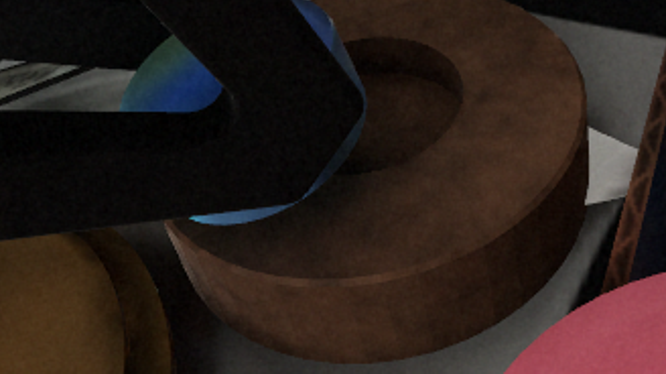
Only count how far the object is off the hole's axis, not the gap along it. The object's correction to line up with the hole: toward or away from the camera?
Away
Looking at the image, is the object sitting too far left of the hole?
Yes
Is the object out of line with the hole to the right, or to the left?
left
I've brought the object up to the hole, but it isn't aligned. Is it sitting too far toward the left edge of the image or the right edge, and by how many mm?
The left edge, 14 mm
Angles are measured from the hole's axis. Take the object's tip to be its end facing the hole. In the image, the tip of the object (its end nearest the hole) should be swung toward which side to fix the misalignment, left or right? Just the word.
left
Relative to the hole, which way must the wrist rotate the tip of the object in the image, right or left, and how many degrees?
Left, 9 degrees
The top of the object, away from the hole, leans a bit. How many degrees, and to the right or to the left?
9° to the left
